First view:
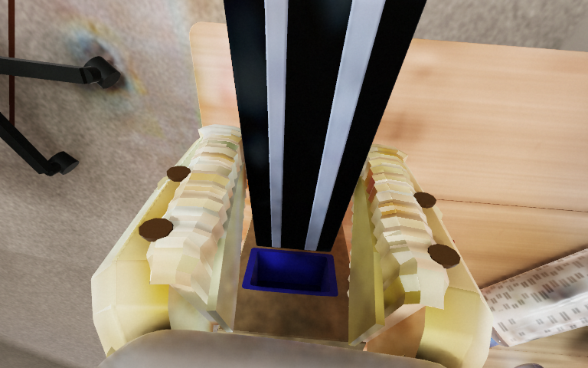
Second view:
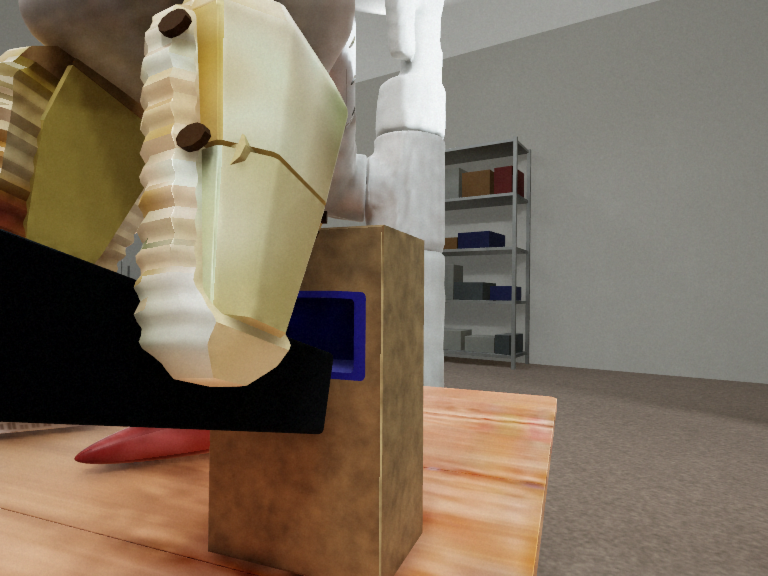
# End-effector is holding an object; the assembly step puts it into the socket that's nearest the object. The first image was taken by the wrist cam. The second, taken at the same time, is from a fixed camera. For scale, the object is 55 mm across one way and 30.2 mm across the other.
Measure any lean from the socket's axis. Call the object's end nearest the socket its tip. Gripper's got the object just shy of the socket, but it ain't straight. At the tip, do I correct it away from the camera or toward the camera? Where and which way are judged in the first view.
Toward
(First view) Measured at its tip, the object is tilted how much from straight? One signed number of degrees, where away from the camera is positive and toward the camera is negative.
+15.4°
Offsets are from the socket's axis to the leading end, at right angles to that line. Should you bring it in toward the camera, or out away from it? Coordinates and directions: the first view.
In toward the camera
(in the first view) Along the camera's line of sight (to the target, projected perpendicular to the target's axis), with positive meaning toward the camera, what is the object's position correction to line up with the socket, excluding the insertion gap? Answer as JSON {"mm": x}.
{"mm": 20.2}
